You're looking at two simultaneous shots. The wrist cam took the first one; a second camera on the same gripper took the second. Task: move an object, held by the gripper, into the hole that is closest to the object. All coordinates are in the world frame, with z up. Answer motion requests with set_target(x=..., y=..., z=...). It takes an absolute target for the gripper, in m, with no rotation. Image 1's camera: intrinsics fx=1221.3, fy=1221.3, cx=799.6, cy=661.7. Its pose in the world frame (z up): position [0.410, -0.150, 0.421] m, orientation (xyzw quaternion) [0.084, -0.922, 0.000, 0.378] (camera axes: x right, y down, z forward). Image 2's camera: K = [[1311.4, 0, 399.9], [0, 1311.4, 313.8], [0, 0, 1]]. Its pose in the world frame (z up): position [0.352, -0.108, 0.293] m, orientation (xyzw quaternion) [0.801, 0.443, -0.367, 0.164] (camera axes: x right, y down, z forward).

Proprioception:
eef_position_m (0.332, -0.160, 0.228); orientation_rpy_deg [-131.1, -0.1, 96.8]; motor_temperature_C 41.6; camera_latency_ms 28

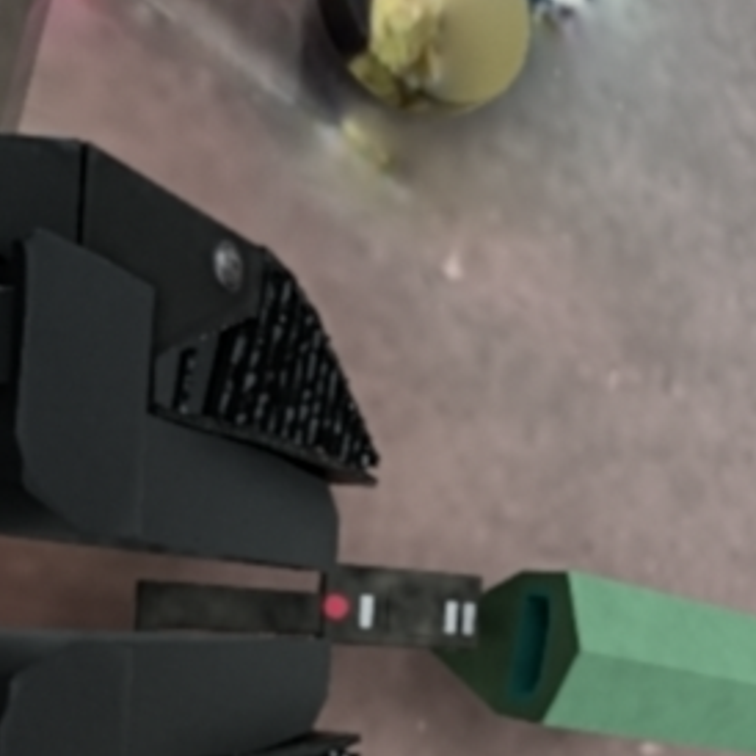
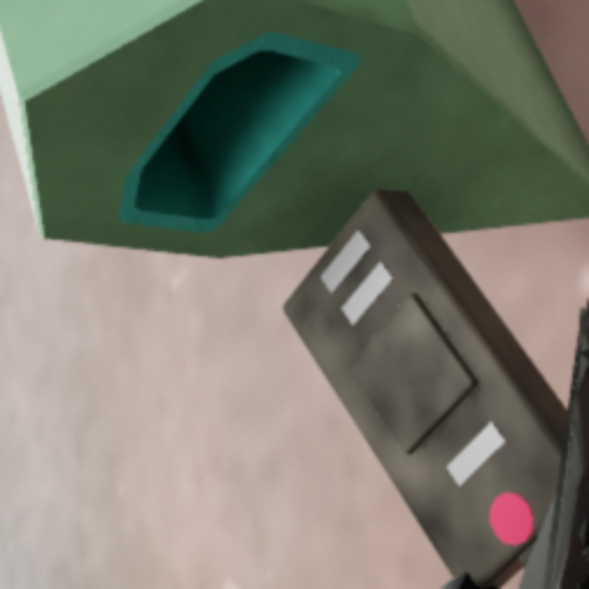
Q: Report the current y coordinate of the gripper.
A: -0.160 m
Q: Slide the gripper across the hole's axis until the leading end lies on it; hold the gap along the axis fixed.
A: set_target(x=0.332, y=-0.156, z=0.239)
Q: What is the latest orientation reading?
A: [-131.1, -0.1, 96.8]
